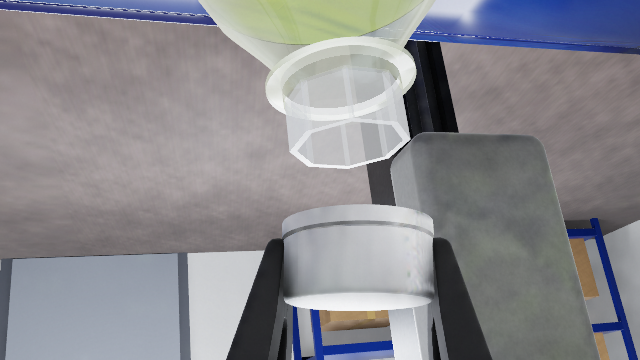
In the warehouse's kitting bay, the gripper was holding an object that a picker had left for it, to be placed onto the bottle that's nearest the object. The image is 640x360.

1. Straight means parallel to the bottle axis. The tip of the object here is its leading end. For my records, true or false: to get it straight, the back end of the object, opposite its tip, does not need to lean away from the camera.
True
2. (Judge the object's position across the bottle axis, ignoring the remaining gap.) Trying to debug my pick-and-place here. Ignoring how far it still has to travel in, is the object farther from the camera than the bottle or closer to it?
Farther
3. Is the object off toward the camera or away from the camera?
away from the camera
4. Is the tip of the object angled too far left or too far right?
Too far right
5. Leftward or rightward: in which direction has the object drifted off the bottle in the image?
Leftward
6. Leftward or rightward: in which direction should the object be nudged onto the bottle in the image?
Rightward
